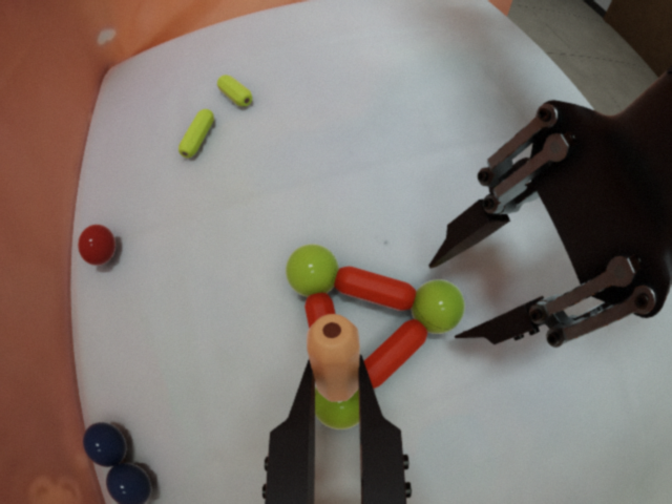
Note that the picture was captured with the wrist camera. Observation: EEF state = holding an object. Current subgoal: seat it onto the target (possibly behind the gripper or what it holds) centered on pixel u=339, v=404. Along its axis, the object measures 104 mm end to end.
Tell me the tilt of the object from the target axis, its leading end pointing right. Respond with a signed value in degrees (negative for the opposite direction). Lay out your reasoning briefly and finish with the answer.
Leading end at [340, 405]
50 mm back along its center line: [335, 366]
If it were straight, that would be at [337, 419]
The difference has a component of 1.9 px left
At about 2.65 px/mm, that's 1.9 / 2.65 = 0.7 mm
Its rear end leans asin(0.7 / 50) = 1° that way, so its leading end points right
So: 1
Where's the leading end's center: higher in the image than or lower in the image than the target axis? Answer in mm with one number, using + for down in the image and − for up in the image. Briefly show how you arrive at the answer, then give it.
Leading end at [340, 405], target at [339, 404]
Gap along the axis ≈ 8.2 mm
Pushed straight on, it lands at [340, 404]
Its miss has a component of 0.3 px down in the image
Scale that way ≈ 1.77 px/mm
Offset = 0.3 / 1.77 = 0.2 mm
So: 0.2
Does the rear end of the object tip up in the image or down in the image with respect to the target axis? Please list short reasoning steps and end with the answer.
Leading end at [340, 405]
50 mm back along its center line: [335, 366]
If it were straight, that would be at [337, 419]
The difference has a component of 52.7 px up in the image
At about 2.56 px/mm, that's 52.7 / 2.56 = 20.6 mm
Its rear end leans asin(20.6 / 50) = 24° that way, so its leading end points down in the image
So: up
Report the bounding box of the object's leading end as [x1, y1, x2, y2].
[312, 380, 368, 432]
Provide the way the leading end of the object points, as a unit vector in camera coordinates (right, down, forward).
[0.05, 0.71, 0.71]
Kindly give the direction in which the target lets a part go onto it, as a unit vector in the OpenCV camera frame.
[0.04, 0.35, 0.93]
